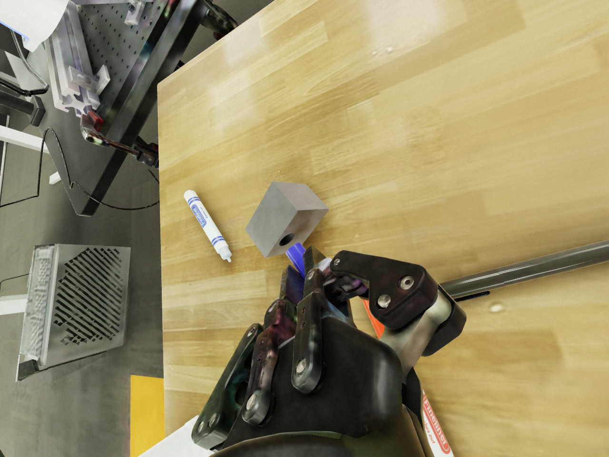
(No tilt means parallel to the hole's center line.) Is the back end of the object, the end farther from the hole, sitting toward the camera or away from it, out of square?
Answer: Away from it

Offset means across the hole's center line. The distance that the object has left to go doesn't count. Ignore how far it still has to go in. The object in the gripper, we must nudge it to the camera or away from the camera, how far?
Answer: Away from the camera, 3 mm.

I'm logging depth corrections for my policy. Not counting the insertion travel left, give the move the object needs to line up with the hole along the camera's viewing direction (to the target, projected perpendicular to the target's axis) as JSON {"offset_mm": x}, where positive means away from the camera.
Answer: {"offset_mm": 3}
